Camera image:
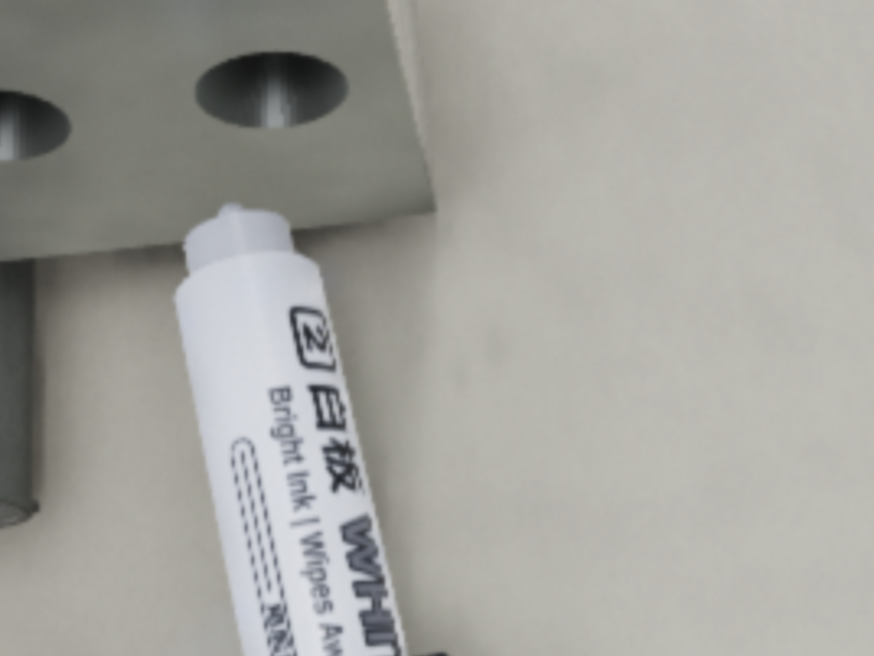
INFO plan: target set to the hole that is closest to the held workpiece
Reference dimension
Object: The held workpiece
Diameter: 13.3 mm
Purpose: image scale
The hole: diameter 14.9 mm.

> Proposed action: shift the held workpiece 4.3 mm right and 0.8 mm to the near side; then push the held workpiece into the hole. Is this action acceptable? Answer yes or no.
No. Tilt the held workpiece's rear end 9.3° left, pivoting on its leading end. Then make that move, and guide it straight in.
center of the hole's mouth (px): (271, 91)
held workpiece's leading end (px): (229, 205)
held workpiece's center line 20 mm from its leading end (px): (271, 404)
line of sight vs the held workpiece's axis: 64.2°
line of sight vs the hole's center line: 60.4°
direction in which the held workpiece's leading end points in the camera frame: [-0.18, -0.84, 0.52]
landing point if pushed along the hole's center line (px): (226, 97)
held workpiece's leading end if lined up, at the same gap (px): (276, 199)
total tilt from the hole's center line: 9.3°
